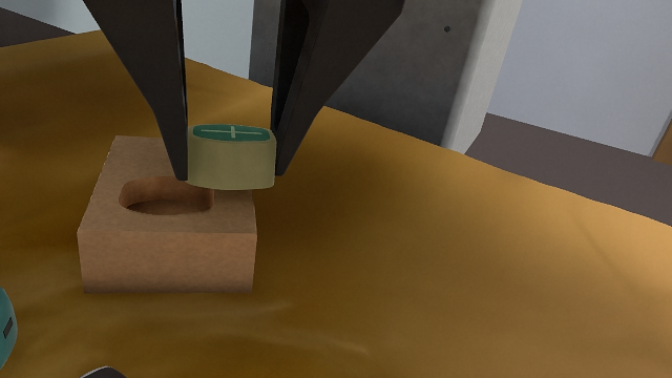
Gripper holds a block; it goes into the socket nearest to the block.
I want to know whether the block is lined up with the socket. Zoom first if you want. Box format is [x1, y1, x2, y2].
[60, 30, 370, 340]
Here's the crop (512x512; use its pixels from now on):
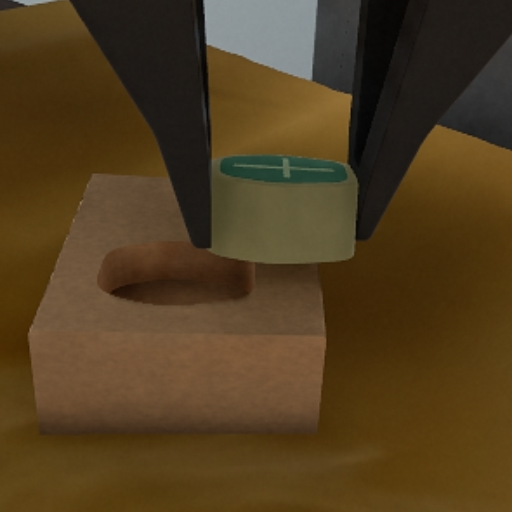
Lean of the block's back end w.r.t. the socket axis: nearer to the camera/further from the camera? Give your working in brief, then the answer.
If it were straight, the block would be seen about 60° from end-on
It's seen about 70° from end-on
Its back end leans 70 - 60 = 10° further from the camera, so its lower end points nearer to the camera
Answer: further
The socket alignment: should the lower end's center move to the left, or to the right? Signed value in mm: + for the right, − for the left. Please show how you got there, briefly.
Lower end at (281, 242), socket at (178, 271)
Gap along the axis ≈ 7.5 mm
Pushed straight in, it lands at (279, 272)
Its miss has a component of 100.5 px to the right
Scale that way ≈ 4.9 px/mm
Offset = 100.5 / 4.9 = 20.5 mm
Answer: -20.5
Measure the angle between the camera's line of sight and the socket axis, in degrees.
58
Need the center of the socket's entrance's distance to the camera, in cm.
18.8 cm
